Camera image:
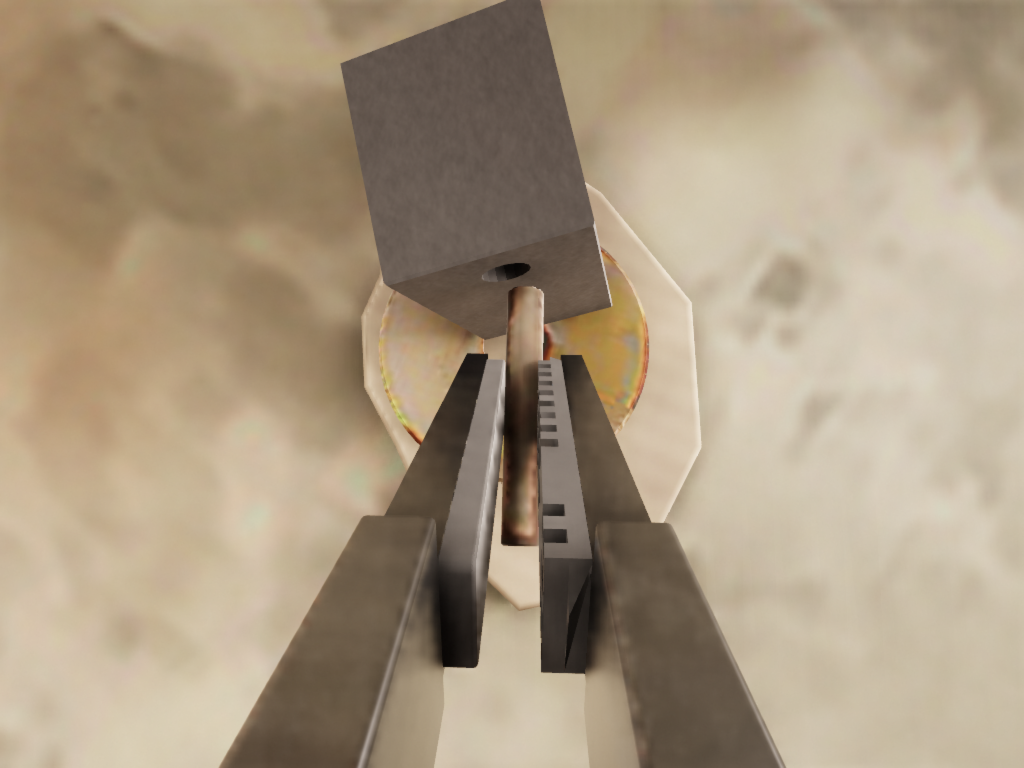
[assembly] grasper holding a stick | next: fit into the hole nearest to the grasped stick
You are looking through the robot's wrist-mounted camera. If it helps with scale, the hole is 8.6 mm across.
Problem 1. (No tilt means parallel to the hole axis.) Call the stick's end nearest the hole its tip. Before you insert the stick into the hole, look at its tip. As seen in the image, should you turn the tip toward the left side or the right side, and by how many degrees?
The left side, 13 degrees

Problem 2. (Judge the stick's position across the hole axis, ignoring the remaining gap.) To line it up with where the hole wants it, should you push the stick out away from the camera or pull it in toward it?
Pull in

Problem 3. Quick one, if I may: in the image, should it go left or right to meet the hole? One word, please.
left

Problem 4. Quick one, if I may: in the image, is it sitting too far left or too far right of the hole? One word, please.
right

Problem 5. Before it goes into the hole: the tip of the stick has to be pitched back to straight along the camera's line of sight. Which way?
Toward the lens
